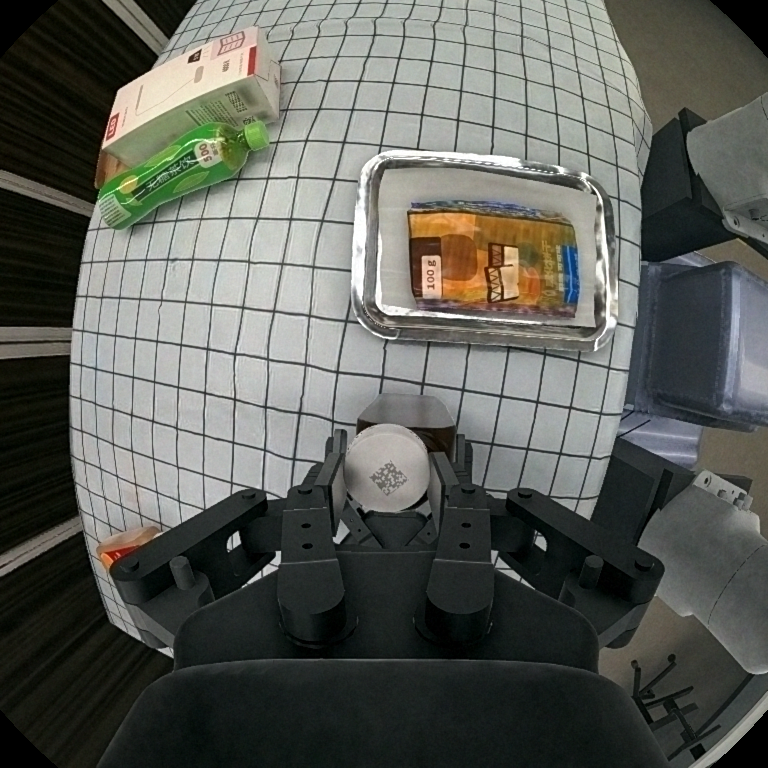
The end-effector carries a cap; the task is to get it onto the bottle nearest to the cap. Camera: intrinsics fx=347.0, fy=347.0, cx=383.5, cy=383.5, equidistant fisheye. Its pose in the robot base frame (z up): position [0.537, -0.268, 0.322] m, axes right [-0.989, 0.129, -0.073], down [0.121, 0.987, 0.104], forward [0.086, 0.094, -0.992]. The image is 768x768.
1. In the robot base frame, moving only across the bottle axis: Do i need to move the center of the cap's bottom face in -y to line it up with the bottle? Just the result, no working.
No
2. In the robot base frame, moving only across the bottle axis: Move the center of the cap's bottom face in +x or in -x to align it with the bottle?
-x
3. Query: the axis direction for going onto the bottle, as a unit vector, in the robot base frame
[0.00, 0.00, -1.00]
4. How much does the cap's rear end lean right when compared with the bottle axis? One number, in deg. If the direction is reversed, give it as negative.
3
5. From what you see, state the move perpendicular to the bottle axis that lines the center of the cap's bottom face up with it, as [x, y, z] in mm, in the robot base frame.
[-5.3, 15.2, 0.0]
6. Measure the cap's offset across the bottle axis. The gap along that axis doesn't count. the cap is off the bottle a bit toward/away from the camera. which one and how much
toward, 14 mm
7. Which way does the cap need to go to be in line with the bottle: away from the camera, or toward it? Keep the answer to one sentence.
It needs to go away from the camera.
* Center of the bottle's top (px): [403, 482]
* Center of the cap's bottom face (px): [387, 464]
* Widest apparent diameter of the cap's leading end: 84 px
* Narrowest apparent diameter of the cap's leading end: 78 px
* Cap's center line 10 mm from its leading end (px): [386, 472]
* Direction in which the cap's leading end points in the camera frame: [0.02, -0.12, 0.99]
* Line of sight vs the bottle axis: 22 degrees
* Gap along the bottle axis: 13 mm
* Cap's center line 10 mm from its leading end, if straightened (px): [385, 471]
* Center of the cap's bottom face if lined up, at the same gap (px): [402, 492]
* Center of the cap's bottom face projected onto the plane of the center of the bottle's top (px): [388, 455]
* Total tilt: 3 degrees
